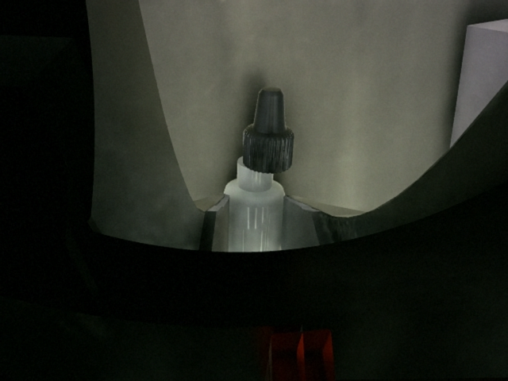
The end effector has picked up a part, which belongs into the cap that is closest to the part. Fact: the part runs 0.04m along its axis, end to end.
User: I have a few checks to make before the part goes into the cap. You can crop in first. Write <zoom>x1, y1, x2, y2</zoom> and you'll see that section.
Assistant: <zoom>170, 90, 350, 270</zoom>
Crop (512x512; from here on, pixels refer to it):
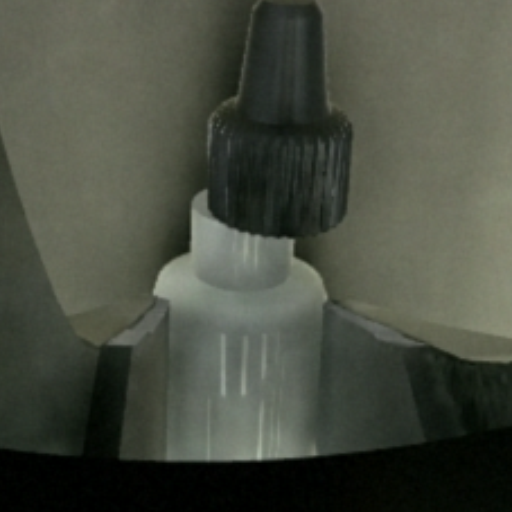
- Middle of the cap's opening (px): [276, 210]
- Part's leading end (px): [244, 204]
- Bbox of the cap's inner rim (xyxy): [219, 186, 333, 235]
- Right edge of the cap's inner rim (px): [333, 213]
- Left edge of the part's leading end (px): [192, 201]
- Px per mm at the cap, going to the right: 8.9
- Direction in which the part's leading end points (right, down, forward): [0.04, -0.88, -0.47]

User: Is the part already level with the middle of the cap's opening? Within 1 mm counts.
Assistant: Yes
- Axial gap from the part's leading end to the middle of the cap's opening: 0.3 mm
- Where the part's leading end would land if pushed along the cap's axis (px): [244, 201]

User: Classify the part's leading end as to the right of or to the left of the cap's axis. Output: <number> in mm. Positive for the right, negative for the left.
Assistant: -3.7

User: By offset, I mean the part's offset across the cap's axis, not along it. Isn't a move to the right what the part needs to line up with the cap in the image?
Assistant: Yes

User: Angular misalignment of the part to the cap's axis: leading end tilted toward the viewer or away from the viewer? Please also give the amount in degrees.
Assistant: Away, 2°

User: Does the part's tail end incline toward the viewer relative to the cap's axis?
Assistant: Yes

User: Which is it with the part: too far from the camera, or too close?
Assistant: Too far from the camera, 1.7 mm.

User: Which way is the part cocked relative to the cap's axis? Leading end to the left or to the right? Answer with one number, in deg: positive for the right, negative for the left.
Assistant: 0
